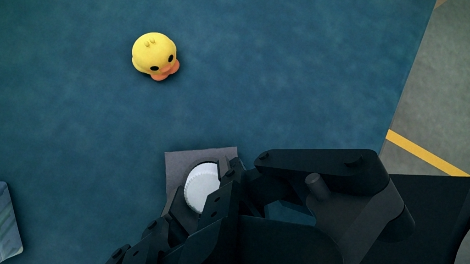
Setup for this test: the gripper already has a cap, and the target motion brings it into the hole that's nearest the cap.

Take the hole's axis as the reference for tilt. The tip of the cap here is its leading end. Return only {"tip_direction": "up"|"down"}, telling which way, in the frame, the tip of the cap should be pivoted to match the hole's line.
{"tip_direction": "down"}
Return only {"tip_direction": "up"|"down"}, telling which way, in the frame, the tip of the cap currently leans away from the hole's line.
{"tip_direction": "up"}
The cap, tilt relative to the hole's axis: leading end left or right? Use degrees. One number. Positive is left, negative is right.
-2
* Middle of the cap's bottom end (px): (208, 183)
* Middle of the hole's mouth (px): (208, 182)
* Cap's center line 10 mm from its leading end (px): (208, 189)
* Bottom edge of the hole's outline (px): (208, 205)
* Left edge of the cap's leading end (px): (186, 183)
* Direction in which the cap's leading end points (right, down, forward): [-0.07, -0.15, 0.99]
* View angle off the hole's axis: 3°
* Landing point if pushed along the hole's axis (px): (208, 183)
